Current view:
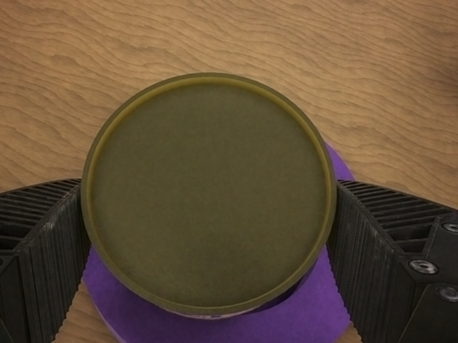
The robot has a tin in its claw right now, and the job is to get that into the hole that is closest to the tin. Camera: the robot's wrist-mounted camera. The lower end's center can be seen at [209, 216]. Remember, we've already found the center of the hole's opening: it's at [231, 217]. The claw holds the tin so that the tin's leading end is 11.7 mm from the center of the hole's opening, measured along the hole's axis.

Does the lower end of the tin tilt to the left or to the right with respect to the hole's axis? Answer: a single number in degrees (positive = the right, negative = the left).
+4
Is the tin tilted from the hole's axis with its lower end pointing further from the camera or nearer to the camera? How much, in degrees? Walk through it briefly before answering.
If it were straight, the tin would be seen about 24° from end-on
It's seen about 14° from end-on
Its rear end leans 24 - 14 = 10° nearer to the camera, so its lower end points further from the camera
Answer: further, 10°
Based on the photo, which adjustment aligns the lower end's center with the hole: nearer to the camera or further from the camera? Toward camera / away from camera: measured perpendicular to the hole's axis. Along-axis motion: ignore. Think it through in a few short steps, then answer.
Lower end at [209, 216], hole at [231, 217]
Gap along the axis ≈ 11.7 mm
Pushed straight in, it lands at [206, 227]
Its miss has a component of 18.1 px nearer to the camera
Scale that way ≈ 2.29 px/mm
Offset = 18.1 / 2.29 = 7.9 mm
Answer: further
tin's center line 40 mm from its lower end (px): [210, 181]
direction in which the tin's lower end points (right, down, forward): [-0.04, 0.34, 0.94]
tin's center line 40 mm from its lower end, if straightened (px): [226, 164]
